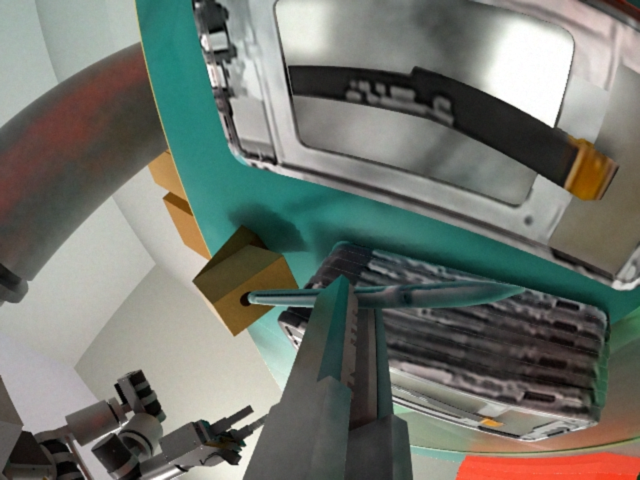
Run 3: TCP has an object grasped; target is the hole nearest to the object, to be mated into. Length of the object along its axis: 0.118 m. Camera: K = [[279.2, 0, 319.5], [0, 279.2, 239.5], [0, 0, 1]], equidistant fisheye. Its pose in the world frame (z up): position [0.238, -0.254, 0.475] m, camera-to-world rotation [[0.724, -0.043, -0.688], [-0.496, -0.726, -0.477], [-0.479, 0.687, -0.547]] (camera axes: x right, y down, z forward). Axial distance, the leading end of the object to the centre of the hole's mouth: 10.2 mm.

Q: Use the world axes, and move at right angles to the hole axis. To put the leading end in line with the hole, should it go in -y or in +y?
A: -y

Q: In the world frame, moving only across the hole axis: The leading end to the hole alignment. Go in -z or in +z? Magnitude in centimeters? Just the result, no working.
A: +z, 0.18 cm

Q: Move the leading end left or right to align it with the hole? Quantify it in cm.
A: Right, 0.13 cm

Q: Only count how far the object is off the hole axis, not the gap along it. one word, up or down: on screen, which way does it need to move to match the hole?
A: down

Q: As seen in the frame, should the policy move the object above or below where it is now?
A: Below

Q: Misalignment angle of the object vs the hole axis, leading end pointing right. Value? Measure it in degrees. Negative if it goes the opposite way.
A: -8

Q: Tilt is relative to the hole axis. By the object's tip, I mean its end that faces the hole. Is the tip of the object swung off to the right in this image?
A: No.

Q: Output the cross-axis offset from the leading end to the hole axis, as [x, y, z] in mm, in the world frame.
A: [-0.4, -4.4, 1.8]

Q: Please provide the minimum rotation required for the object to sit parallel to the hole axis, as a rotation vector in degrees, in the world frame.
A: [1, -15, -6]

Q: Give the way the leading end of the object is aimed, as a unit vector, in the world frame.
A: [-0.99, -0.10, 0.04]

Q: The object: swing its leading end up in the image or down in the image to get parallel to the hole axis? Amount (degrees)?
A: Up, 14°

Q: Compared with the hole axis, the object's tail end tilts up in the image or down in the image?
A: Up

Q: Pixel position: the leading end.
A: [251, 296]

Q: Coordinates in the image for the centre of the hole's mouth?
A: [247, 298]

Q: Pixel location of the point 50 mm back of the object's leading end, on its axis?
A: [320, 297]

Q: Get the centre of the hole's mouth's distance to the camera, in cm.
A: 15.3 cm

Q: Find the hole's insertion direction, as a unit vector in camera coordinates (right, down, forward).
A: [-0.61, -0.10, 0.79]

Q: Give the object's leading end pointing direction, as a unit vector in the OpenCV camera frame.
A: [-0.69, 0.15, 0.71]

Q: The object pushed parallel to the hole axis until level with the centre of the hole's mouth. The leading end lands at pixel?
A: [244, 291]

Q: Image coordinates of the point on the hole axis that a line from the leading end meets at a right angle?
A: [254, 304]

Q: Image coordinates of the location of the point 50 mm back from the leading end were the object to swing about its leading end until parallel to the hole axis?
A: [309, 333]

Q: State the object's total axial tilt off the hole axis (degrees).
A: 16°
